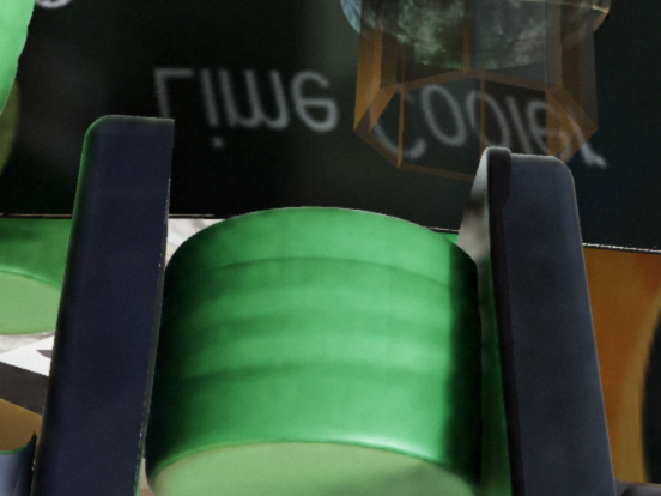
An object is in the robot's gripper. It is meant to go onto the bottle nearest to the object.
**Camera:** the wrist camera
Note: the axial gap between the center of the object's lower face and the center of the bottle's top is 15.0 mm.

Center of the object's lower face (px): [326, 277]
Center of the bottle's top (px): [474, 130]
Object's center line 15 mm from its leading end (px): [316, 464]
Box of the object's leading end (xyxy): [165, 200, 486, 341]
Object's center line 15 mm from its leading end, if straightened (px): [314, 468]

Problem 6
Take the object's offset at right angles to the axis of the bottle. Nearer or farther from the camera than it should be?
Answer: nearer

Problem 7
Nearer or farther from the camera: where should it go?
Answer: farther

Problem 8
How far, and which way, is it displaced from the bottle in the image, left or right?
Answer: 12.0 mm left

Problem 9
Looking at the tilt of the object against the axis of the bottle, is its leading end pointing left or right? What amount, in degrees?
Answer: Left, 1°

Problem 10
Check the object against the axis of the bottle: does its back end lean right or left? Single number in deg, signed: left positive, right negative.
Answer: -1

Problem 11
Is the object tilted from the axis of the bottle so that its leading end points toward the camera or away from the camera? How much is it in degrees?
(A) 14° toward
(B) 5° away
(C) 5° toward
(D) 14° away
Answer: B

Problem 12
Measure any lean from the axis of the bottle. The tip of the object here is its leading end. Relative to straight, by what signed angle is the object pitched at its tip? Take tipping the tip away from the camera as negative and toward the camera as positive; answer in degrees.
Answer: -5°
